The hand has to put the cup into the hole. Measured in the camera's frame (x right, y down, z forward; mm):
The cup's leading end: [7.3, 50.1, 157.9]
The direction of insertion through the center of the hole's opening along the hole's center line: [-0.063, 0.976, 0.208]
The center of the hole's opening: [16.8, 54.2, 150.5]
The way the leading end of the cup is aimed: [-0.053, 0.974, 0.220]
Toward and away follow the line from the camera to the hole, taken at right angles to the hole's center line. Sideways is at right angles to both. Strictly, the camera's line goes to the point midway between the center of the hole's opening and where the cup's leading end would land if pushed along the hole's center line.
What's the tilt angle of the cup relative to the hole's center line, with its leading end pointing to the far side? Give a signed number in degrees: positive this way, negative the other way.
1
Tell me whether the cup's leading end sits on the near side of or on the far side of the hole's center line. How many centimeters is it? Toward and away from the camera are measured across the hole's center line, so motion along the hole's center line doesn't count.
far side, 0.68 cm
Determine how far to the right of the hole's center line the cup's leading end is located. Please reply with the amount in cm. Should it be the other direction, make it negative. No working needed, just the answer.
-1.06
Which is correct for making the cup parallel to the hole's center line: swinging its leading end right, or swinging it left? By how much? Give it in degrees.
0°
